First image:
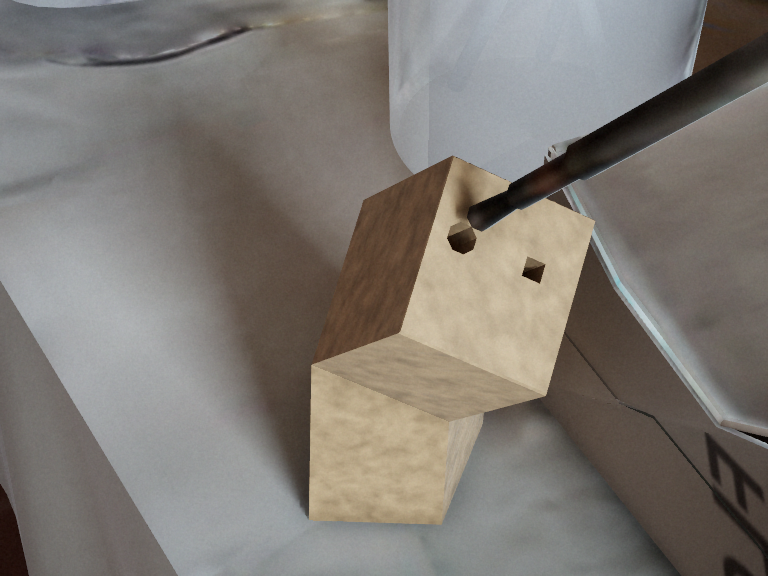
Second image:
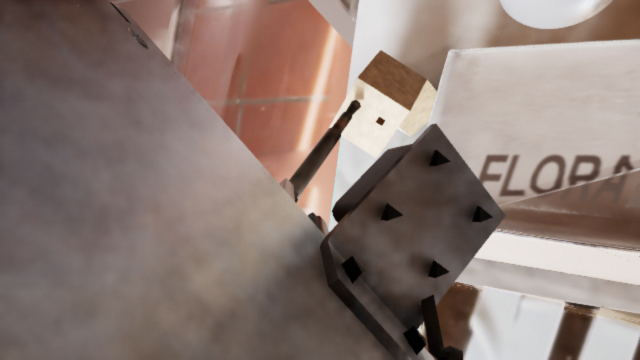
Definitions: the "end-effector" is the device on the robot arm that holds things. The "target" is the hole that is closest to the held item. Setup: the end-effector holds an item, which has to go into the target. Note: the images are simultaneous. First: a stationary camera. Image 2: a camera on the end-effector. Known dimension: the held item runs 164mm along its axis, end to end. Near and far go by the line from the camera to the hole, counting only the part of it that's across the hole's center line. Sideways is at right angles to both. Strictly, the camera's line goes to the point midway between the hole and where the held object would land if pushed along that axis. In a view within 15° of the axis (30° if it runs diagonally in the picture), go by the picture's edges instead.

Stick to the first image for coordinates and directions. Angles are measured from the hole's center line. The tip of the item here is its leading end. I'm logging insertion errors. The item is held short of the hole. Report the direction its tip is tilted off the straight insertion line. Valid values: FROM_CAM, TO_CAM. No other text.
TO_CAM
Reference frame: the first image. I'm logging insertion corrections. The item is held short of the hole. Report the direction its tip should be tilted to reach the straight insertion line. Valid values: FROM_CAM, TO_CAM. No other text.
FROM_CAM
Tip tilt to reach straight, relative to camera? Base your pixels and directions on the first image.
4.3° away from the camera.
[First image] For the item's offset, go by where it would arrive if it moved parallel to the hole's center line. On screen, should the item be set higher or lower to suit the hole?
lower
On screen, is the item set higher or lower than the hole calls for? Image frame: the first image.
higher
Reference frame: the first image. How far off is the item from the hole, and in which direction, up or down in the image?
3 mm up
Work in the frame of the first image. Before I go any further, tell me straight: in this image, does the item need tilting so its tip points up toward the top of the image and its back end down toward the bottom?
Yes
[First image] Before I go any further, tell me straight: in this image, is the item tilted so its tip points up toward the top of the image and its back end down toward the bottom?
No
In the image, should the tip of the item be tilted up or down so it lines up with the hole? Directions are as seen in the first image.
up
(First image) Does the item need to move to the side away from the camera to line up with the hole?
No
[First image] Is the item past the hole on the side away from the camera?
Yes
